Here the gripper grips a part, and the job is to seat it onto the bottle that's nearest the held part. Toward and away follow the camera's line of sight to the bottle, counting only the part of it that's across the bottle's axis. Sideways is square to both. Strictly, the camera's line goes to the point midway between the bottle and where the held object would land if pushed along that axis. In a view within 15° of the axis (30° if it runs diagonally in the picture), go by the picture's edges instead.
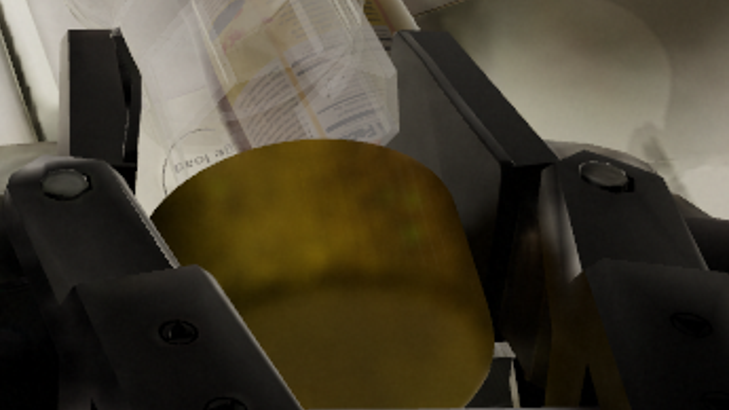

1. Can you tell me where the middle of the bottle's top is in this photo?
(287, 138)
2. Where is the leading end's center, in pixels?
(296, 245)
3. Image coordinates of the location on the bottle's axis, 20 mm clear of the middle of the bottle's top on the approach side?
(353, 280)
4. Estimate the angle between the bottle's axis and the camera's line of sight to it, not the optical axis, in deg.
54.3
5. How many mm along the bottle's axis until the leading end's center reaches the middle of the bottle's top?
14.0 mm
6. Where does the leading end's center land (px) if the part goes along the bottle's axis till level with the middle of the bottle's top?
(254, 148)
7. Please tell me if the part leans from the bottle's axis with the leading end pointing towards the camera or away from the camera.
Away
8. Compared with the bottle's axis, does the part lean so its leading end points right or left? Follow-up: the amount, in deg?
9.3 deg right
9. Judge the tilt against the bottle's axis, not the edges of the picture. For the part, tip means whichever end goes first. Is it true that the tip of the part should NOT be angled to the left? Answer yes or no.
no
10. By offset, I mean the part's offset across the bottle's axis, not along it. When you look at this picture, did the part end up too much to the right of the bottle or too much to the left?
left
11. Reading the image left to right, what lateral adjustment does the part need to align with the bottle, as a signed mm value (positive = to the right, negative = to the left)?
+4.0 mm
